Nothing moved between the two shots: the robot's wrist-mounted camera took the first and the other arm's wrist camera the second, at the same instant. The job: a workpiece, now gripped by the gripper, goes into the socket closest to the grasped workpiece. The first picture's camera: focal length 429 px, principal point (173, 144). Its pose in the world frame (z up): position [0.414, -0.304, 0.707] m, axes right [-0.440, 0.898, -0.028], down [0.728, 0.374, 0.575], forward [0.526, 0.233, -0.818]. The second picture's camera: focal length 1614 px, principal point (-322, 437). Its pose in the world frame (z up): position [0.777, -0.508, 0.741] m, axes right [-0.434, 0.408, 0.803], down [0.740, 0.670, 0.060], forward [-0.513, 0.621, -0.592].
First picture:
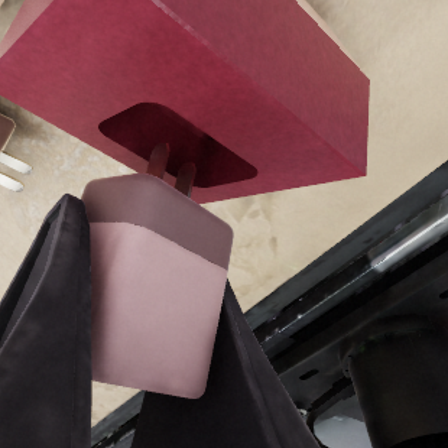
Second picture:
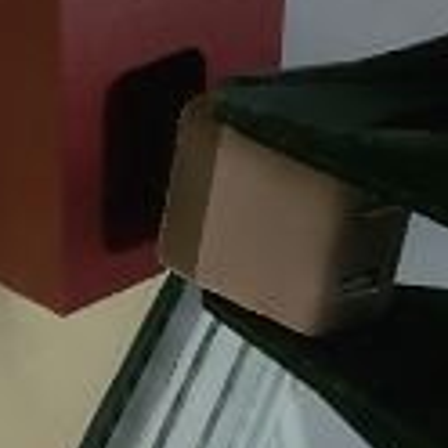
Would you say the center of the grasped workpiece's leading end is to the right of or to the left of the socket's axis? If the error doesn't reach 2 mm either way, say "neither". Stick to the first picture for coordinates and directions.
neither

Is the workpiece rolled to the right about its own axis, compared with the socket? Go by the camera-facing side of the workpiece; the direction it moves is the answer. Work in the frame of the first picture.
yes

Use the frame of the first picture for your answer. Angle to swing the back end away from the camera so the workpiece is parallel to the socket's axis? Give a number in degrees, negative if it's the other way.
-1

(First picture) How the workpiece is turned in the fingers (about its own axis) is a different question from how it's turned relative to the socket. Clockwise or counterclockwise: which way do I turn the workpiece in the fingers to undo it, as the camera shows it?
counterclockwise

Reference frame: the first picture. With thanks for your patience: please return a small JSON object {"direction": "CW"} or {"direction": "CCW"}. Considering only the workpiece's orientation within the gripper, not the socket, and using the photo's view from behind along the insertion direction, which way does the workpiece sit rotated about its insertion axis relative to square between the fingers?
{"direction": "CW"}

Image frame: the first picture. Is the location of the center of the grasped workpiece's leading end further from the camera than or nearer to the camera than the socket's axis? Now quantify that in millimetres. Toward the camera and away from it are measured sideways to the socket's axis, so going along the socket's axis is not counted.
0 mm
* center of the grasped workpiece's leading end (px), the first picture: (176, 154)
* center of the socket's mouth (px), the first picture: (178, 151)
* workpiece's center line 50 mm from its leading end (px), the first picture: (132, 329)
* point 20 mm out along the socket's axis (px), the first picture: (162, 212)
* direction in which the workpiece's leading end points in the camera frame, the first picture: [0.22, -0.87, 0.44]
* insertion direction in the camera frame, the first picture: [0.24, -0.86, 0.46]
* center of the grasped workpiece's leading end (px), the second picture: (157, 152)
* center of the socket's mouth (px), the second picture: (154, 153)
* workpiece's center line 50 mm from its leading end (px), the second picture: (325, 224)
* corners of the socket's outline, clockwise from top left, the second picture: (102, 80), (207, 40), (200, 219), (102, 262)
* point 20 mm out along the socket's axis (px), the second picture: (217, 177)
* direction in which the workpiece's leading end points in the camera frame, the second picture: [-0.49, -0.44, 0.76]
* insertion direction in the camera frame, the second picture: [-0.49, -0.41, 0.77]
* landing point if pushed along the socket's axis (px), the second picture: (153, 151)
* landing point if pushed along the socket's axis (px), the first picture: (177, 150)
